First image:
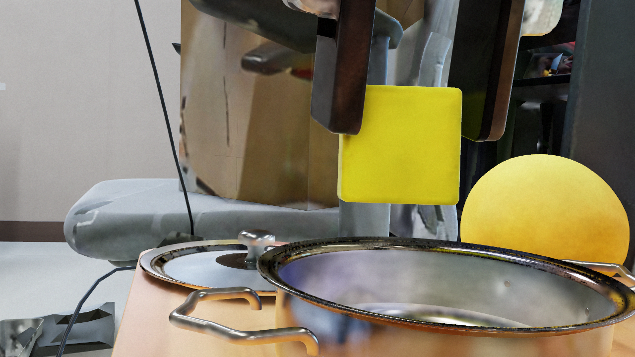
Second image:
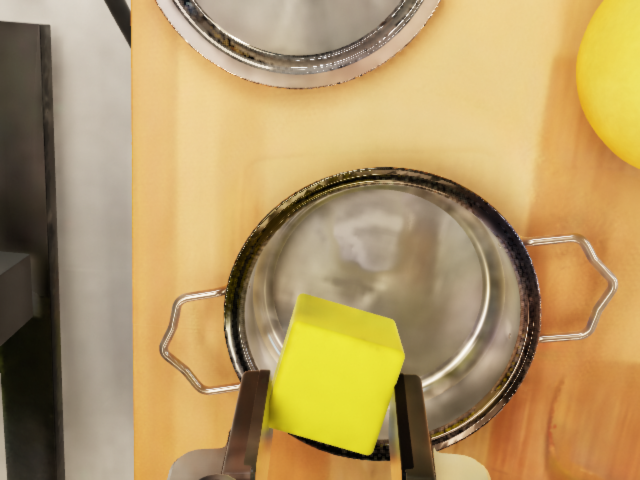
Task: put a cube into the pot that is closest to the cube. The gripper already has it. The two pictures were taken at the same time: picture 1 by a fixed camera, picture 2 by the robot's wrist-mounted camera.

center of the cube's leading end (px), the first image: x=393, y=202
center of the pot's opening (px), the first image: x=438, y=270
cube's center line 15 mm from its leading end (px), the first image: x=395, y=146
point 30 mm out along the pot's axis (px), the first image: x=447, y=162
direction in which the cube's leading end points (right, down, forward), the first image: [-0.03, 1.00, -0.01]
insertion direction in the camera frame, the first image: [-0.06, 0.99, 0.09]
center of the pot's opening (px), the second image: x=381, y=324
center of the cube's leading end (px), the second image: x=333, y=351
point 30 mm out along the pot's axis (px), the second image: x=388, y=368
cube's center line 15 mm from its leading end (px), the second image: x=333, y=370
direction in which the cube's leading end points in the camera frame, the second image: [0.02, -0.18, 0.98]
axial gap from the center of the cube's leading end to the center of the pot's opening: 18.7 mm
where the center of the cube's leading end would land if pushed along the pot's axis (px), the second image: x=333, y=325
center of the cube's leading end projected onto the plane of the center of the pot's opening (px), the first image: x=388, y=271

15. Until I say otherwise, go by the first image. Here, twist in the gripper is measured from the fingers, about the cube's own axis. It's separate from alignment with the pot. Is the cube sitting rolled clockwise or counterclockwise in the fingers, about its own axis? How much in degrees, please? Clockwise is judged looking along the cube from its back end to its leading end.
16 deg clockwise

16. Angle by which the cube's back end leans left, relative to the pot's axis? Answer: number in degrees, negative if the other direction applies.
+2

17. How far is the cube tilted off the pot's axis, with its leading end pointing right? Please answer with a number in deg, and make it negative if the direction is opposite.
+2

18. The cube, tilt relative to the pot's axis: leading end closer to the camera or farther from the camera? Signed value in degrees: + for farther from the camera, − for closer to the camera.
-5

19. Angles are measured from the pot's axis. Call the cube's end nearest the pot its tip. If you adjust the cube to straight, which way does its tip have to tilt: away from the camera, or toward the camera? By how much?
Away from the camera, 5 degrees

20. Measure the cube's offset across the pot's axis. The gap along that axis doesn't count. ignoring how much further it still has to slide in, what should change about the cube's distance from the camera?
make it farther

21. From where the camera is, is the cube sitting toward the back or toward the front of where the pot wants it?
front
